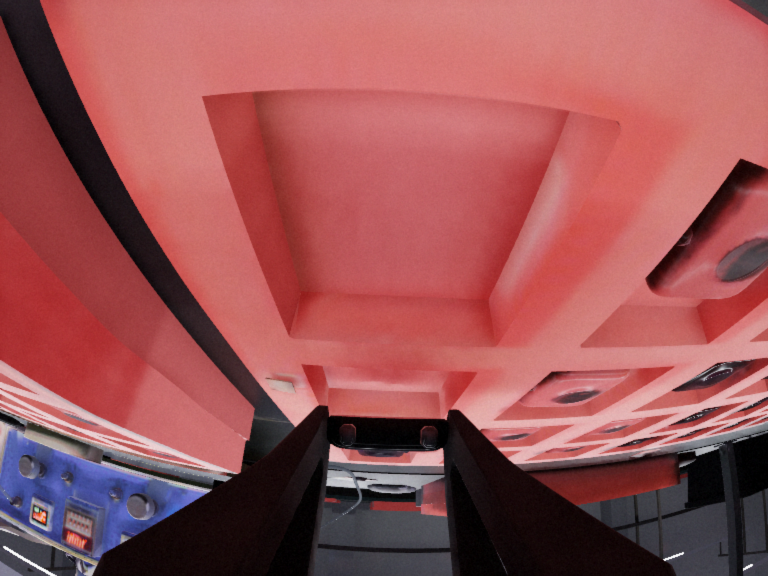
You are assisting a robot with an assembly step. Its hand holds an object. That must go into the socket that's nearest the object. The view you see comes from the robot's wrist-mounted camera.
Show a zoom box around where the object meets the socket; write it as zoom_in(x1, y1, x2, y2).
zoom_in(290, 150, 660, 520)
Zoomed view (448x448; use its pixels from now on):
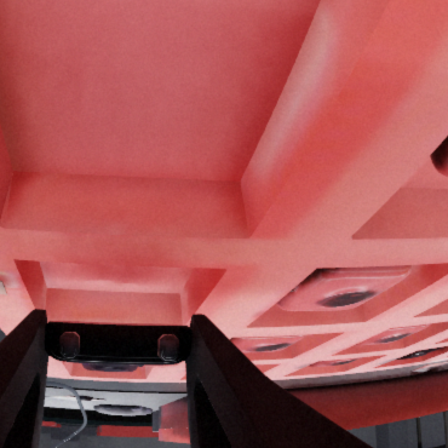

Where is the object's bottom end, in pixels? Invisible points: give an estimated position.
(117, 323)

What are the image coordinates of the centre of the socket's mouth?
(115, 301)

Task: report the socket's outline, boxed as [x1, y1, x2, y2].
[12, 256, 229, 328]

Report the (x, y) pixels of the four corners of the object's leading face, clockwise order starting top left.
(40, 320), (58, 320), (172, 323), (198, 325)

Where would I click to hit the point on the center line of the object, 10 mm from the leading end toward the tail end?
(116, 361)

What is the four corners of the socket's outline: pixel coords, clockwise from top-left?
(12, 256), (229, 266), (182, 328), (40, 321)

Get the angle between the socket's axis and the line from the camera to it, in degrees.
74

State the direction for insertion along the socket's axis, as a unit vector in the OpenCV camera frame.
[0.04, -0.85, 0.53]

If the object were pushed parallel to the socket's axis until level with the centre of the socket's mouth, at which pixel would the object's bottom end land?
(118, 295)

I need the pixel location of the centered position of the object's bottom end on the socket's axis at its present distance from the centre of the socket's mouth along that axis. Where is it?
(114, 328)

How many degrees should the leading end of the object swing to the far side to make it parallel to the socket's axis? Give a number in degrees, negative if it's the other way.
14

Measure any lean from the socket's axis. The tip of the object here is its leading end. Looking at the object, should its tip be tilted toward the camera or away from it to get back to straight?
away

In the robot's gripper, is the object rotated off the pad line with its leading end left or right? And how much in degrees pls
0°

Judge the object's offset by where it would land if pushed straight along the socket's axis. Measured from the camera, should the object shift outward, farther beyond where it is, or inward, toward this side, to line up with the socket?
Outward

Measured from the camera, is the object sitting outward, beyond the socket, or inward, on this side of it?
Inward

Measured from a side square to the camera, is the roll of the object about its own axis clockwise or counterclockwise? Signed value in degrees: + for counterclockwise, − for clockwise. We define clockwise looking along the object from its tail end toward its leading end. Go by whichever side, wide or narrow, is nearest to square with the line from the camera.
-1
